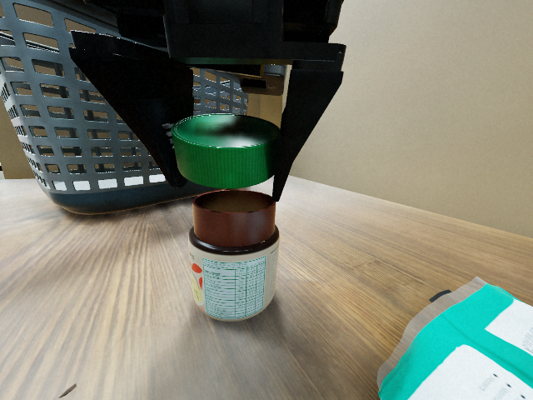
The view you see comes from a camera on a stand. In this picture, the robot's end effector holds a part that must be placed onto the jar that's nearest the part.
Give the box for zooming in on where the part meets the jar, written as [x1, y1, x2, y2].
[140, 70, 320, 250]
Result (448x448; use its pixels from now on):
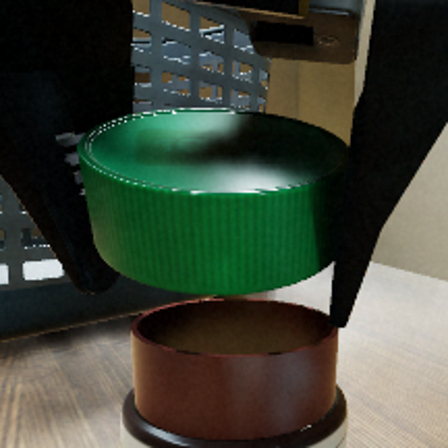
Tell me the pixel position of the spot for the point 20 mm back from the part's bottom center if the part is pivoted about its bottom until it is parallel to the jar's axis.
[223, 154]
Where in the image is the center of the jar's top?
[238, 321]
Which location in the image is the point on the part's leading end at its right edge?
[341, 230]
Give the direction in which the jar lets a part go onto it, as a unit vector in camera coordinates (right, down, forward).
[-0.05, 0.96, 0.28]
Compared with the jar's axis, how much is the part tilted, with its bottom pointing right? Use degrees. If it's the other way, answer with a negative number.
1
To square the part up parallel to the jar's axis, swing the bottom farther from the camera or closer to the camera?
closer
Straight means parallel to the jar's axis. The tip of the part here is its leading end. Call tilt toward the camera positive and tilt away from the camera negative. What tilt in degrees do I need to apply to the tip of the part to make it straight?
+21°
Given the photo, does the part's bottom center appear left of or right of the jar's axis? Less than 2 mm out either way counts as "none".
left
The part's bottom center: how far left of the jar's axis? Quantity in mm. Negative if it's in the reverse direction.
4.0
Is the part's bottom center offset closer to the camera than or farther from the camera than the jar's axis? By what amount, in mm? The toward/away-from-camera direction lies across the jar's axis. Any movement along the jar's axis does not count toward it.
farther, 3.8 mm
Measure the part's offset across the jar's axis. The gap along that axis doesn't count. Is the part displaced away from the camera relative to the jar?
Yes
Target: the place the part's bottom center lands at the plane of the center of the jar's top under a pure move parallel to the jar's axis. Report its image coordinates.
[224, 318]
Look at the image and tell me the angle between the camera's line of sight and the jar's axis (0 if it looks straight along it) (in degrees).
74°
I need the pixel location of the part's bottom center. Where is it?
[224, 228]
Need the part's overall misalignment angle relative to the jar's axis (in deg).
21°
